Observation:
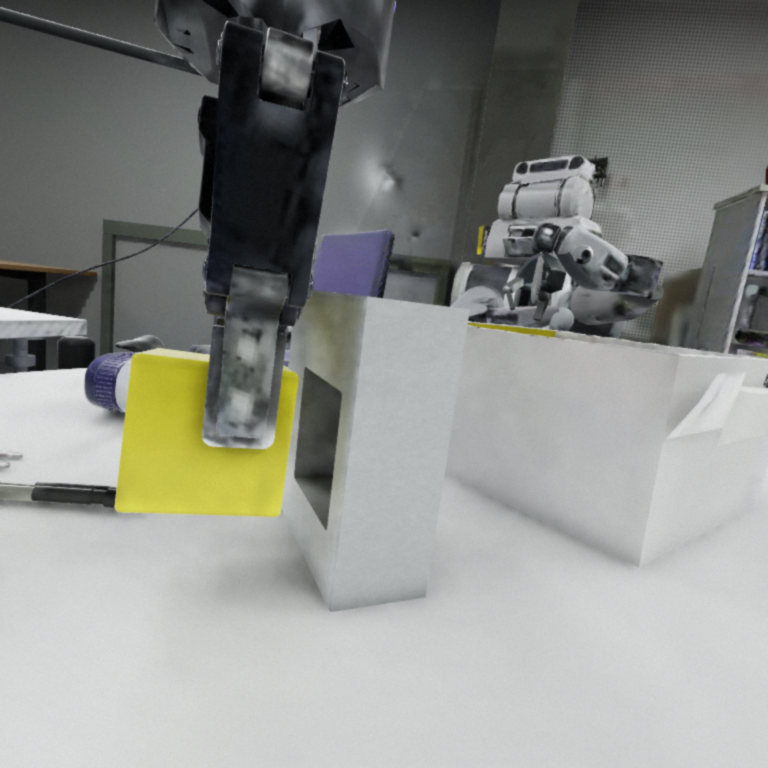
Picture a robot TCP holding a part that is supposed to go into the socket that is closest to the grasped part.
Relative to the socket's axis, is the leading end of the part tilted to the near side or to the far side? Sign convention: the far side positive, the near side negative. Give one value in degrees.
-5

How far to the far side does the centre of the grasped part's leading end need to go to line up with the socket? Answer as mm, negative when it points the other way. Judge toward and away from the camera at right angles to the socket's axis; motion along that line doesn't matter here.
+1.2

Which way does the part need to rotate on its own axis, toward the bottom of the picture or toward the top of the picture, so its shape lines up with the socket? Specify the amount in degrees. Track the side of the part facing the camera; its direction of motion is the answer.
down, 6°

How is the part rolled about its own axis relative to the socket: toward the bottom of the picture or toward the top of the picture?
up

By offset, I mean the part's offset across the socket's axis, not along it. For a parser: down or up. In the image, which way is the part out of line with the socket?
up

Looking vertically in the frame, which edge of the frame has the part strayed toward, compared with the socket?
The top edge

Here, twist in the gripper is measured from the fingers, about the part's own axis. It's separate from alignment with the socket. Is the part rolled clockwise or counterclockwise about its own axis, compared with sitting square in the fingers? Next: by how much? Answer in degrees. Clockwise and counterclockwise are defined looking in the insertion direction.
counterclockwise, 3°

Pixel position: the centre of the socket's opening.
(314, 441)

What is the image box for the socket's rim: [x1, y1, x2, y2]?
[293, 366, 342, 532]

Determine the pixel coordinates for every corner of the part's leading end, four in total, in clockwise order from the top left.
(283, 364), (300, 373), (280, 518), (268, 476)

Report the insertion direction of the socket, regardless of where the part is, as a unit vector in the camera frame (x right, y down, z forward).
[0.91, 0.04, 0.41]

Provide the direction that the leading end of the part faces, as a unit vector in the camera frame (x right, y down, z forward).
[0.94, 0.12, 0.32]

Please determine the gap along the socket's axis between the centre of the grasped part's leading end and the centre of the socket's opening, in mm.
12.9 mm

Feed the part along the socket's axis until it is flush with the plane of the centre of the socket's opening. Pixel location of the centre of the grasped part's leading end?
(315, 432)

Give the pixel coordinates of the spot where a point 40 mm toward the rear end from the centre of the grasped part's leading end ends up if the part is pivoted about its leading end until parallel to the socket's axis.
(166, 431)

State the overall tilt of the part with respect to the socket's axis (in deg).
7°
